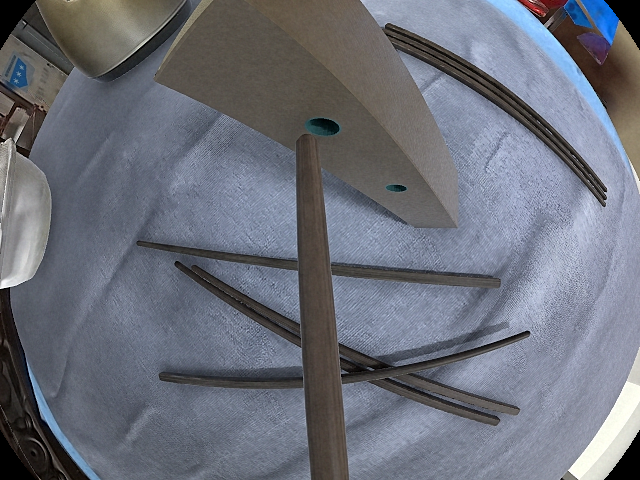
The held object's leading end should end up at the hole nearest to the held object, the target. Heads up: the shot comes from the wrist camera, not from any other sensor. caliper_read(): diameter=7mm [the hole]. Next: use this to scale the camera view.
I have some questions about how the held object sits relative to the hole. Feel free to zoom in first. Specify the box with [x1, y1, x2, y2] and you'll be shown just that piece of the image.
[230, 70, 450, 290]
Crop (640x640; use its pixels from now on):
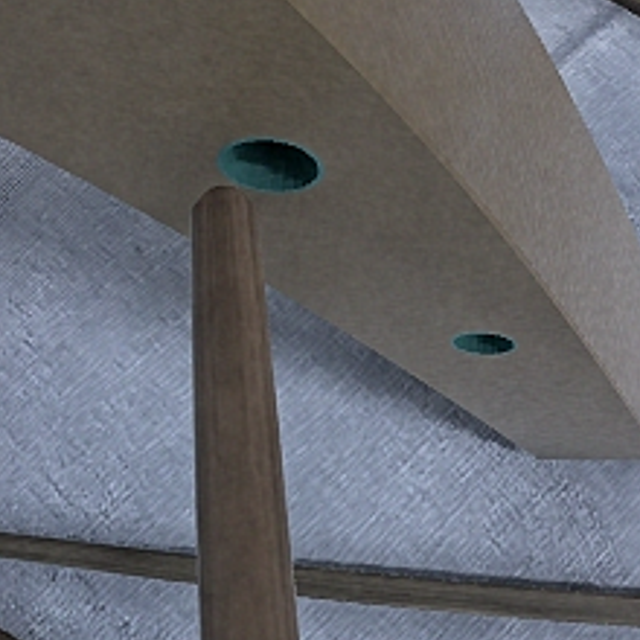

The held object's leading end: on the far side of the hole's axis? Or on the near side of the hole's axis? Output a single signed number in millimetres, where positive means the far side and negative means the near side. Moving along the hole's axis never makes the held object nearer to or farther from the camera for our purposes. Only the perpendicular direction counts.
-0.3
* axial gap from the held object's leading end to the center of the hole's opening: 3.7 mm
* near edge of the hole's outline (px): (275, 141)

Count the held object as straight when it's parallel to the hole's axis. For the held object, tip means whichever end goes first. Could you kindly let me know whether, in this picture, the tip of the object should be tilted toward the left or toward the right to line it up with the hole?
The tip should be tilted toward the right.

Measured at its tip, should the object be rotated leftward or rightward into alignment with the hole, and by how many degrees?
Rightward, 8.5°
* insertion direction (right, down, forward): [0.12, -0.99, 0.11]
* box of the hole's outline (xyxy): [221, 140, 319, 190]

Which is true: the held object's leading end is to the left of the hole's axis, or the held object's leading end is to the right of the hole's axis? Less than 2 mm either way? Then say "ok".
left

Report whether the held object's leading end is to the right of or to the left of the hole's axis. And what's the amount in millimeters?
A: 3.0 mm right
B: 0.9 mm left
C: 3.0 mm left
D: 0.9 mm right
C

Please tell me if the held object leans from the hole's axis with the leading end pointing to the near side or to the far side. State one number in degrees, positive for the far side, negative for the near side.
20.8

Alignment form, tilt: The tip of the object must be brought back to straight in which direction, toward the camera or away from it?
The tip must be brought back 20.8° toward the camera.
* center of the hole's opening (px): (270, 166)
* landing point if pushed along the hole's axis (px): (229, 159)
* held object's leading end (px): (222, 202)
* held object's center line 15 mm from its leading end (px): (232, 374)
